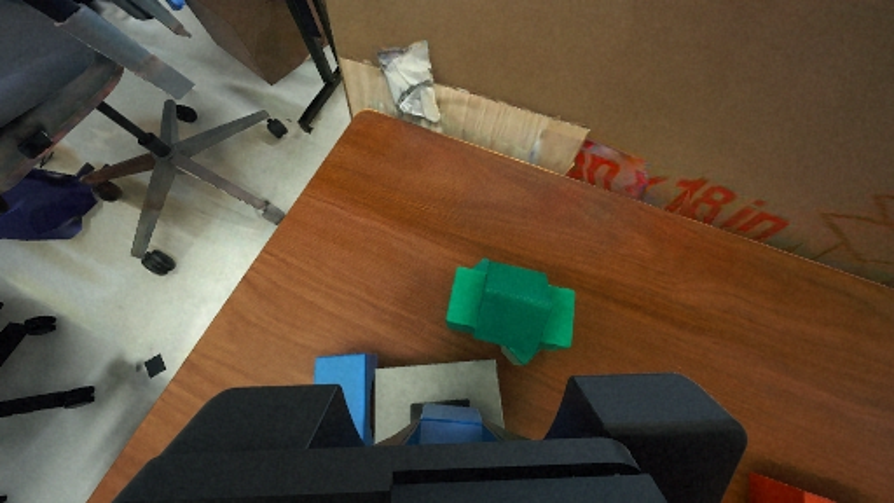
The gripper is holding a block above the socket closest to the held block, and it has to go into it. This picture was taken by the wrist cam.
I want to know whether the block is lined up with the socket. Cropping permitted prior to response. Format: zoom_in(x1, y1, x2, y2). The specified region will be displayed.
zoom_in(340, 323, 520, 503)
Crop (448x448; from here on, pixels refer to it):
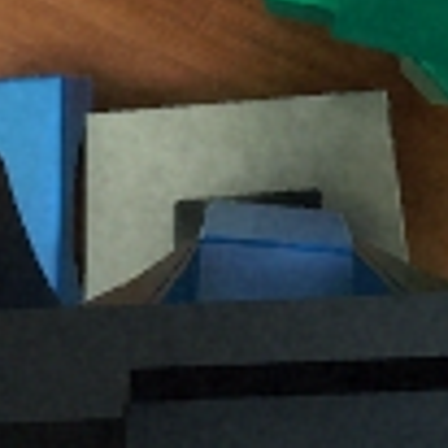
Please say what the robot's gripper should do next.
Tilt the block's tail end 5° toward the top of the picture, pivoting on its leading end. Turn it 9° anticlockwise, as seen from its tail end. Shift the block 3.9 mm to the left. Then push it straight in.
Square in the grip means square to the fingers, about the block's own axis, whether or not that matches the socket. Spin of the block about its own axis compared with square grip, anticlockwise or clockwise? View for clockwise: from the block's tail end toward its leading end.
Clockwise
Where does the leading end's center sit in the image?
(270, 279)
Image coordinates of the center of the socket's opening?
(252, 279)
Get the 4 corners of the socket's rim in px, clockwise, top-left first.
(172, 200), (321, 187), (338, 364), (177, 377)
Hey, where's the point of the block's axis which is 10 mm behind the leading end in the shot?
(271, 296)
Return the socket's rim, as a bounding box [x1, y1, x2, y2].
[172, 187, 338, 377]
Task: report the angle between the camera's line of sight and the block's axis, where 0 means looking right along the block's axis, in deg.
16°
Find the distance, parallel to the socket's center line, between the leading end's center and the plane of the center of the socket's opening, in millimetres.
Unclear when looking along the axis: roughly 0 to 16 mm. A side view would settle it.
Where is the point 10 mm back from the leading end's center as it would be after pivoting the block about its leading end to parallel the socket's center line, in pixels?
(269, 291)
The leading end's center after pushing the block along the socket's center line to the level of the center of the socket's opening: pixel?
(270, 276)
